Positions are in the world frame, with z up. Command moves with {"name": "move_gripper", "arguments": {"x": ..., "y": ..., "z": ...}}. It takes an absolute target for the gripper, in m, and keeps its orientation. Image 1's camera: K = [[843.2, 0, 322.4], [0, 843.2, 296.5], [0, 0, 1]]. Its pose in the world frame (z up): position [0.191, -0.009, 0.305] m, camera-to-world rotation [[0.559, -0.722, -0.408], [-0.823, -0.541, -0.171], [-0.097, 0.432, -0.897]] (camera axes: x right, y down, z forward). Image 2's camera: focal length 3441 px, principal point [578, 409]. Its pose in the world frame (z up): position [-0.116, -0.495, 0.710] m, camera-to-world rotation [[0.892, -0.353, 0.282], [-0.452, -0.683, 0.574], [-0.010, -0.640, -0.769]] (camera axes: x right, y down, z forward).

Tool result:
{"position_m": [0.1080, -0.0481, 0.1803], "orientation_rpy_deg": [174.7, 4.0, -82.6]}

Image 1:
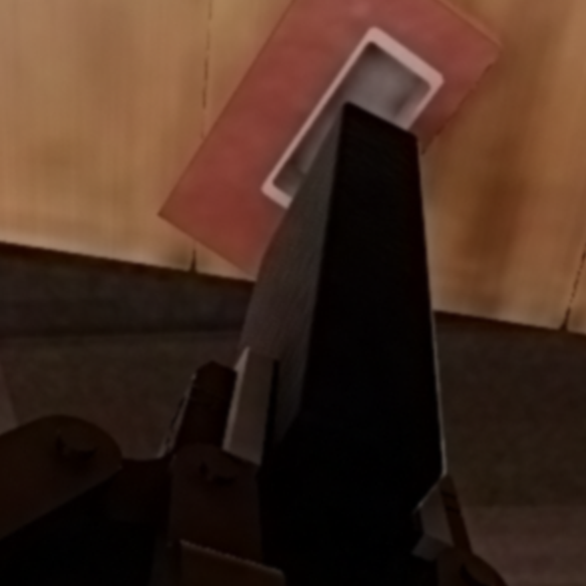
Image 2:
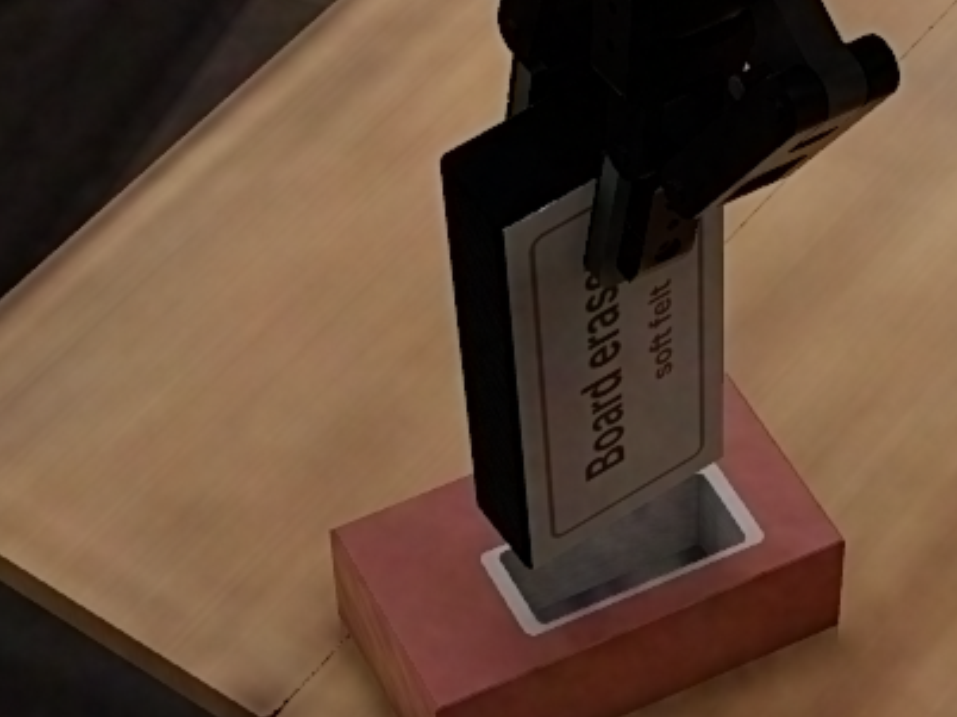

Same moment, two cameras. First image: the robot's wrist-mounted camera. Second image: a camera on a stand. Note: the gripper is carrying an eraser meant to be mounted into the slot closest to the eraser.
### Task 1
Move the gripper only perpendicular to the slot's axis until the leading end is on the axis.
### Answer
{"name": "move_gripper", "arguments": {"x": 0.1161, "y": -0.0436, "z": 0.1803}}
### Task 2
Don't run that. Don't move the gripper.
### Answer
{"name": "move_gripper", "arguments": {"x": 0.1080, "y": -0.0481, "z": 0.1803}}
